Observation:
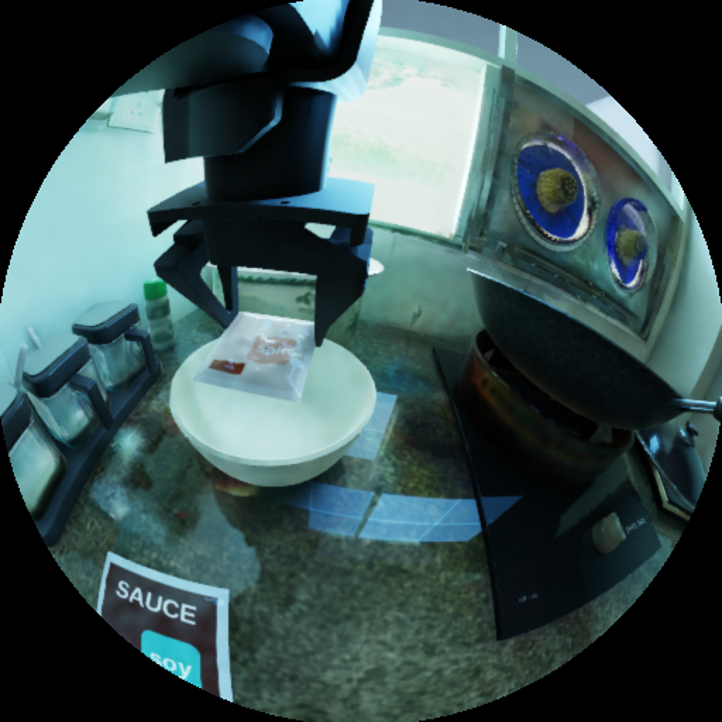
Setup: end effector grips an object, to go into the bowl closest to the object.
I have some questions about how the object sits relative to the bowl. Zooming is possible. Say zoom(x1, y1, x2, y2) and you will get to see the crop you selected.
zoom(0, 280, 410, 690)
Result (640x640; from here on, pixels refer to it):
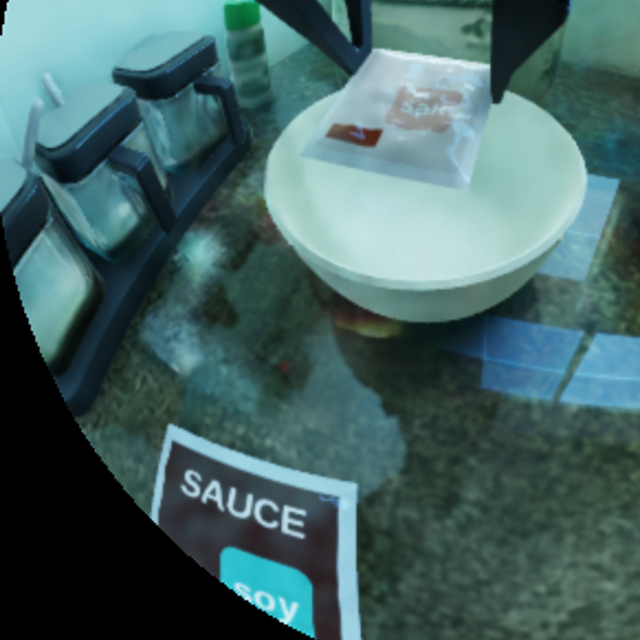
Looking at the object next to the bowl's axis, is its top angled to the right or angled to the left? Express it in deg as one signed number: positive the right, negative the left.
-4
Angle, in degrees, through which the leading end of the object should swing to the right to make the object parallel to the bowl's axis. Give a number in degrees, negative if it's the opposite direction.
-4
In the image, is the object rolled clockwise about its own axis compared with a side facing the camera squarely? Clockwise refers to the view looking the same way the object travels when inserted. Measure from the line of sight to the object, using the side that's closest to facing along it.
yes
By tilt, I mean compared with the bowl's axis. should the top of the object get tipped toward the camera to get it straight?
no
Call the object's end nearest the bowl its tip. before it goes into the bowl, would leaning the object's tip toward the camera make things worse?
no
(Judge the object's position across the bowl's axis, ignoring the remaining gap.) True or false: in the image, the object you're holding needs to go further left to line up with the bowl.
False
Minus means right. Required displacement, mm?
-6 mm
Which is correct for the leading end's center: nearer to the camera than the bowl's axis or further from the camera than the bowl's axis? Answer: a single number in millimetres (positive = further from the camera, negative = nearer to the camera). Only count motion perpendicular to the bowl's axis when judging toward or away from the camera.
-19
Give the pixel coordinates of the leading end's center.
[408, 105]
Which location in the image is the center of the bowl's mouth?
[424, 147]
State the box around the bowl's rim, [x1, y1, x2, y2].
[270, 77, 580, 278]
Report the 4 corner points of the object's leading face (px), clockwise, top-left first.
[373, 48], [502, 66], [467, 190], [299, 155]
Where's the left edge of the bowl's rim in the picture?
[274, 150]
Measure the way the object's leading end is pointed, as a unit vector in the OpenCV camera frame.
[-0.17, 0.72, 0.68]
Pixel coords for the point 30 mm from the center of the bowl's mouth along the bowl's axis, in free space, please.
[423, 92]
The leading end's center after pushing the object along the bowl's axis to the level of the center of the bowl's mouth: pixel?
[411, 171]
